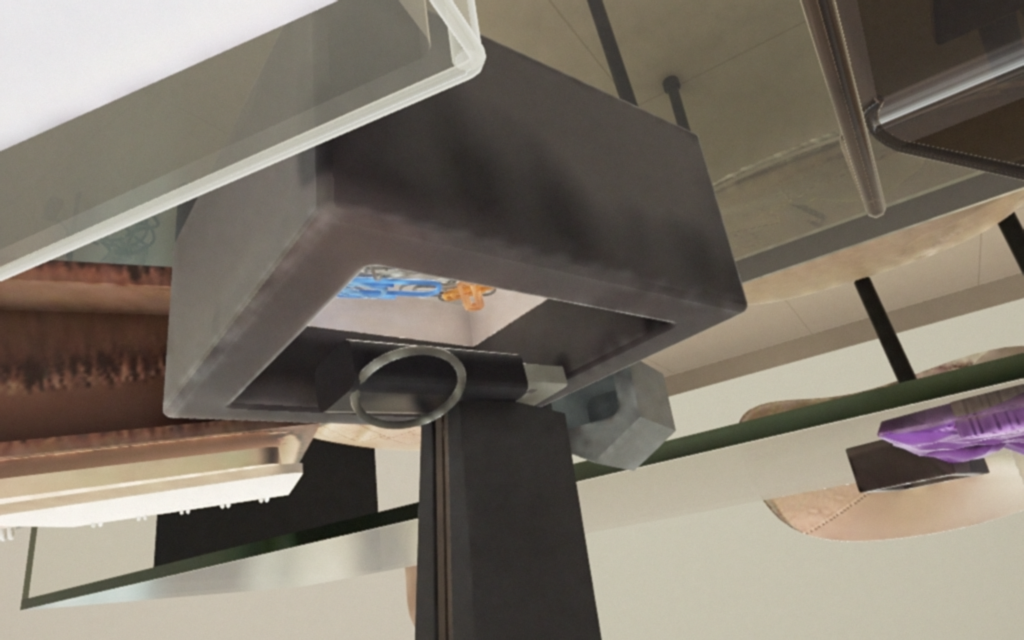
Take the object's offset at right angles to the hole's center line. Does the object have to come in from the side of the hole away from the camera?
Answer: No
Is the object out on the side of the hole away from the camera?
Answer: No
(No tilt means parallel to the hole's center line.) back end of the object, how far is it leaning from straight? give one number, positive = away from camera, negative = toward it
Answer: +15°
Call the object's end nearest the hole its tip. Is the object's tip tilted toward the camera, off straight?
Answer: Yes.
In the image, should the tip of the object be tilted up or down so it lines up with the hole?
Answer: down
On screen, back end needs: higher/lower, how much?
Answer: Higher, 13°
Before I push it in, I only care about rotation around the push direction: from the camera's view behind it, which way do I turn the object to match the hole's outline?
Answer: Clockwise
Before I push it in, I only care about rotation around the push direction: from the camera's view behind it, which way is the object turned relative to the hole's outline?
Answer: Counterclockwise
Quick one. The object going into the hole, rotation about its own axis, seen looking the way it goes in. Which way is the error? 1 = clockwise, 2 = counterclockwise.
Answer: 2
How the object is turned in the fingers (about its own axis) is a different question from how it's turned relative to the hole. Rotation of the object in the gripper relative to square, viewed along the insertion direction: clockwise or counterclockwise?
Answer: Counterclockwise
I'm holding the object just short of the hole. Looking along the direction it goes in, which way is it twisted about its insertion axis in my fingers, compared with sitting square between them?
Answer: Counterclockwise
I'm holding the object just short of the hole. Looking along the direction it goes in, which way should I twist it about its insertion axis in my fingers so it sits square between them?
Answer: Clockwise
